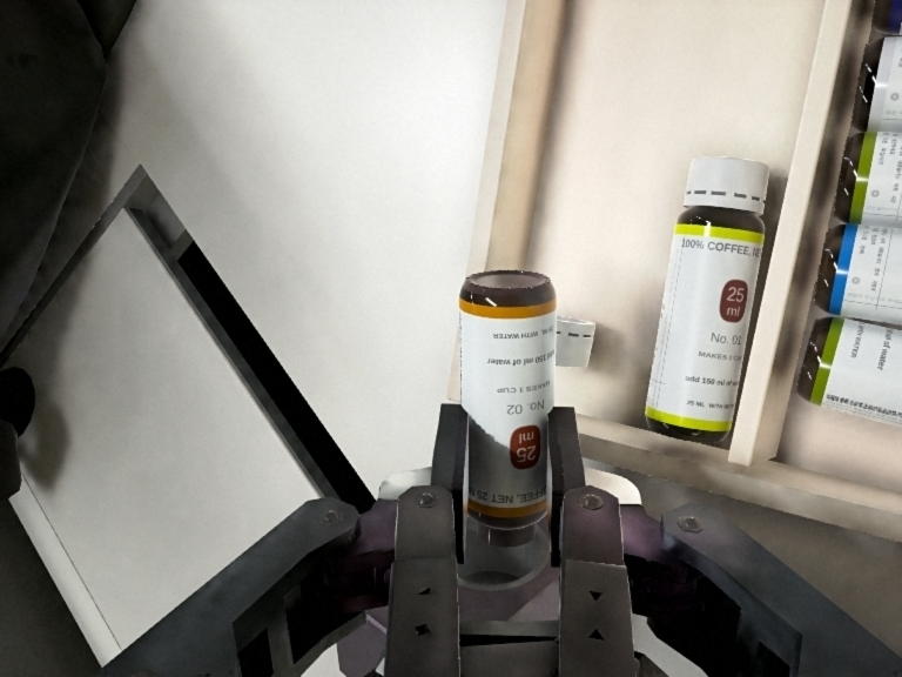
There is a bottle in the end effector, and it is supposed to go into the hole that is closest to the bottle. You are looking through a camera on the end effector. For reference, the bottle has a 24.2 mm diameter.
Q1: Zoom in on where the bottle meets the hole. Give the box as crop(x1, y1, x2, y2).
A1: crop(250, 220, 680, 650)
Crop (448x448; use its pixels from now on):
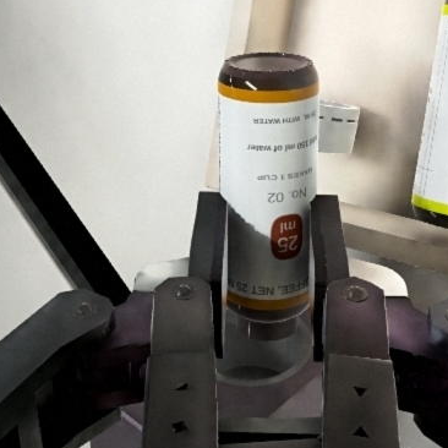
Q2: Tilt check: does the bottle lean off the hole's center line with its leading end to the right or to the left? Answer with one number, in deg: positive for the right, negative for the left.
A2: -0.6
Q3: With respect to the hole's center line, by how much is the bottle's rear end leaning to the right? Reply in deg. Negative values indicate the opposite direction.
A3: 0.6
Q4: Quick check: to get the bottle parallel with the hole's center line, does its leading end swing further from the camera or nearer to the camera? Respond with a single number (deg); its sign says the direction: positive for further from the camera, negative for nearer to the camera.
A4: 9.1
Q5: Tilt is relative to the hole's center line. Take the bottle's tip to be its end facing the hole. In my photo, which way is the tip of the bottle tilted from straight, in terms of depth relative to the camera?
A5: Toward the camera
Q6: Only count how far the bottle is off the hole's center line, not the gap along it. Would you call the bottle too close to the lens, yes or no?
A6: No
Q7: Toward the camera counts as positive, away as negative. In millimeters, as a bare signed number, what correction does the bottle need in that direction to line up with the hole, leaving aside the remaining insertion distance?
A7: 2
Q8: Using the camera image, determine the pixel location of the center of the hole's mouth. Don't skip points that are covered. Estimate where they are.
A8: (249, 341)
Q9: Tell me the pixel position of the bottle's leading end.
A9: (266, 324)
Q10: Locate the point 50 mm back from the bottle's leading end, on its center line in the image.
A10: (267, 141)
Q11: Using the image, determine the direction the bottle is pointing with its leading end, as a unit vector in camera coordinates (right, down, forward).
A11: [0.01, 0.95, 0.30]
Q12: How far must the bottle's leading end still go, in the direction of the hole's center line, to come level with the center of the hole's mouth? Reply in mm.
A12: 4 mm
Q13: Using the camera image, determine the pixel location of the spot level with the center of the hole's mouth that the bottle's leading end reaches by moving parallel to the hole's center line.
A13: (266, 336)
